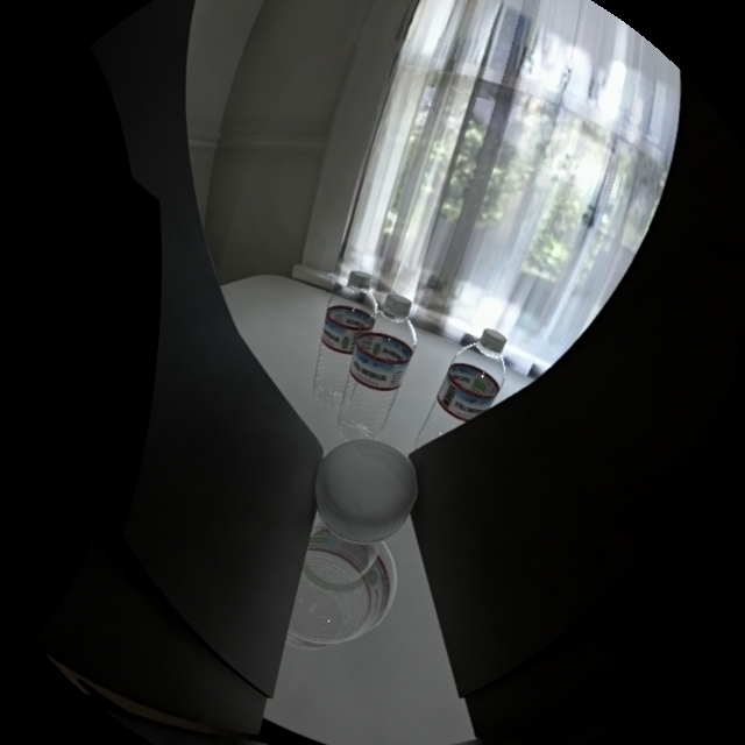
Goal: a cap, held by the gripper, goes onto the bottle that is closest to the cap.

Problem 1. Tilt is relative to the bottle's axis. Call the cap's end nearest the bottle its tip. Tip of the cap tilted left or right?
Right
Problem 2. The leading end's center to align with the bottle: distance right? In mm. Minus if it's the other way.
-0.2
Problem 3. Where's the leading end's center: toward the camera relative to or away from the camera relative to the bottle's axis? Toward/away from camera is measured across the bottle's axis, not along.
Away
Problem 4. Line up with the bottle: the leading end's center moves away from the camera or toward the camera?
Toward
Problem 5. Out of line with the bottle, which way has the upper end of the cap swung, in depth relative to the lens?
Toward the lens
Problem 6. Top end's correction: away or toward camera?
away
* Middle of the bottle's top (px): (337,554)
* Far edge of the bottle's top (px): (352,523)
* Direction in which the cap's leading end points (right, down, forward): [-0.10, 0.76, 0.64]
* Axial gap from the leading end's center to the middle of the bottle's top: 29.9 mm
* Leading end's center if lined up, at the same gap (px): (354,519)
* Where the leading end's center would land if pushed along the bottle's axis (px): (345,538)
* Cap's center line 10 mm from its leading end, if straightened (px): (371,482)
